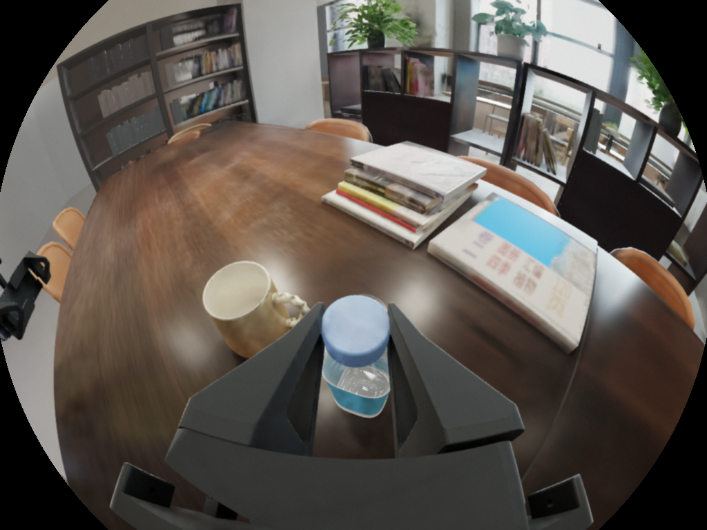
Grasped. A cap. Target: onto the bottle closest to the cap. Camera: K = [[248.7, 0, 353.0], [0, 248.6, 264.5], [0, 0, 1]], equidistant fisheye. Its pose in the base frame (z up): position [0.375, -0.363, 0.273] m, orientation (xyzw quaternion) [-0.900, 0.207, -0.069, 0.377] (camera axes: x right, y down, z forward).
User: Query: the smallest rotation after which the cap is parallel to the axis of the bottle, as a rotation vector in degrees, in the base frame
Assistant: [-4, 1, 0]
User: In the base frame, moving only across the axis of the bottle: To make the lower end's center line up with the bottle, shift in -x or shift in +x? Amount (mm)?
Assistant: 10.9 mm +x
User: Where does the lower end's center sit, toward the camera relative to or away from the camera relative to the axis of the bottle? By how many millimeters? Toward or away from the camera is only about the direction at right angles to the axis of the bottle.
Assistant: 17.4 mm toward
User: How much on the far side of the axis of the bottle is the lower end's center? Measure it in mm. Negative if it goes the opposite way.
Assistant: -17.4
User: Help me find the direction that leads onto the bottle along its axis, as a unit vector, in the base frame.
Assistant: [0.00, 0.00, -1.00]
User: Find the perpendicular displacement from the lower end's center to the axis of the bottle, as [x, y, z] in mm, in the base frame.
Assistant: [10.9, 14.1, 0.0]
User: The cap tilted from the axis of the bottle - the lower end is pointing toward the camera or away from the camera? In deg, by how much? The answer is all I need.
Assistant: 4° away
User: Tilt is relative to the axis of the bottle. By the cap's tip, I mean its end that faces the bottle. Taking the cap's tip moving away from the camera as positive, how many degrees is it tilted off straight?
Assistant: 4°
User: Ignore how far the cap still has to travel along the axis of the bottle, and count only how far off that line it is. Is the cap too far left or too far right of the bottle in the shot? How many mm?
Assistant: Left, 3.9 mm
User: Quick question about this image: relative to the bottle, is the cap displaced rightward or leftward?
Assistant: It's displaced leftward.
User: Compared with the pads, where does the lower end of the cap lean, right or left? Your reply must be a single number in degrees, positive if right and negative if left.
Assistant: 0
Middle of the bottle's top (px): [363, 313]
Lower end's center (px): [356, 337]
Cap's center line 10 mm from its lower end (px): [355, 328]
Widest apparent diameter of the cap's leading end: 64 px
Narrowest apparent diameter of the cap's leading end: 57 px
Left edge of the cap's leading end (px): [324, 338]
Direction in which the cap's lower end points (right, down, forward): [0.02, 0.65, 0.76]
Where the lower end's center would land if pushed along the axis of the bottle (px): [356, 342]
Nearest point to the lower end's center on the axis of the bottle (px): [363, 308]
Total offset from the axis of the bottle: 17.8 mm
